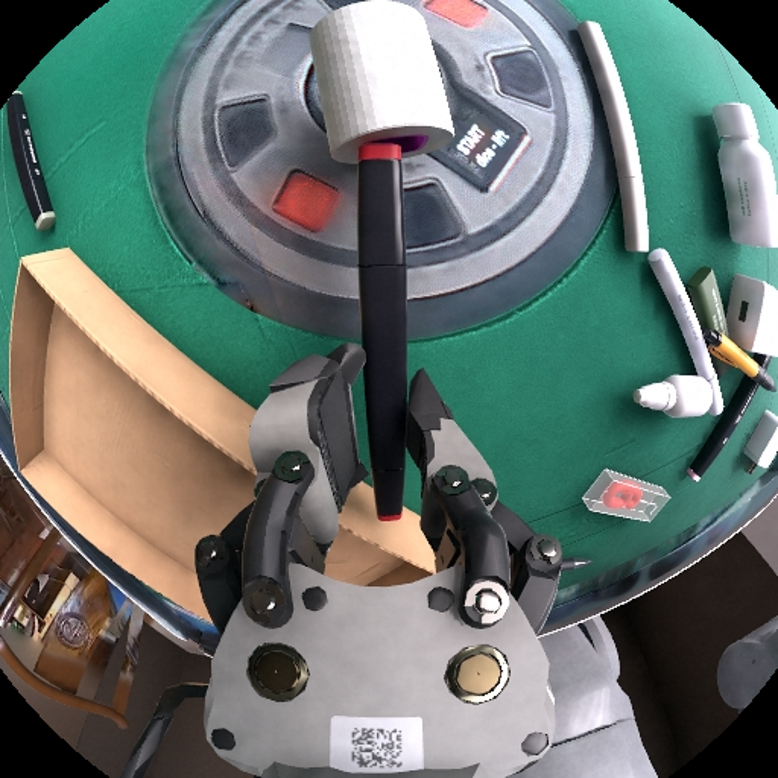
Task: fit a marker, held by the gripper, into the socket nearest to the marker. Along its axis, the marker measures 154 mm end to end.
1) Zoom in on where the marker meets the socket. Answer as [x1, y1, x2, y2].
[310, 60, 500, 250]
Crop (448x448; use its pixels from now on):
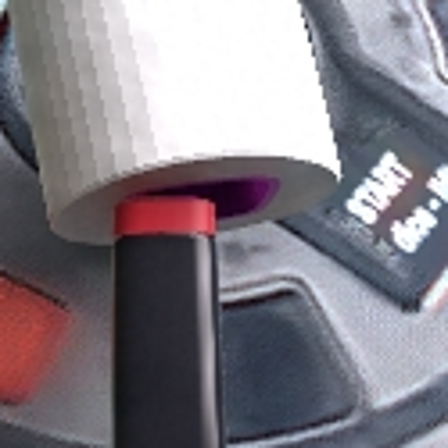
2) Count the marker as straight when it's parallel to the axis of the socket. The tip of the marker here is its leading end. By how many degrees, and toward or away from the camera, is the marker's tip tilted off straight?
5 degrees, toward the camera.
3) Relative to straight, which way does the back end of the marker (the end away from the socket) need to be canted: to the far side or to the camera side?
Camera side
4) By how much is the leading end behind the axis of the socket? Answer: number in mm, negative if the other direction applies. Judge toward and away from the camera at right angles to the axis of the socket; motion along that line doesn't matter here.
-6.9
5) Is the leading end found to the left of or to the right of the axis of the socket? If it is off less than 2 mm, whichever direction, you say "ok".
left
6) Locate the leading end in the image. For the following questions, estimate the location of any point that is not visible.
(162, 204)
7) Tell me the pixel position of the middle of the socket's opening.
(196, 204)
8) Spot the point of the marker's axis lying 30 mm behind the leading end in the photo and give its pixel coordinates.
(167, 424)
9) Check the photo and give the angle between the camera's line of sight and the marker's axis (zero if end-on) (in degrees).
78°
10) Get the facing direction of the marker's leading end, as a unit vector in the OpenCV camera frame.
[-0.02, -0.86, -0.51]
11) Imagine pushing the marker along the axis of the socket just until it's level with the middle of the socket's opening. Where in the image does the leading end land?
(160, 196)
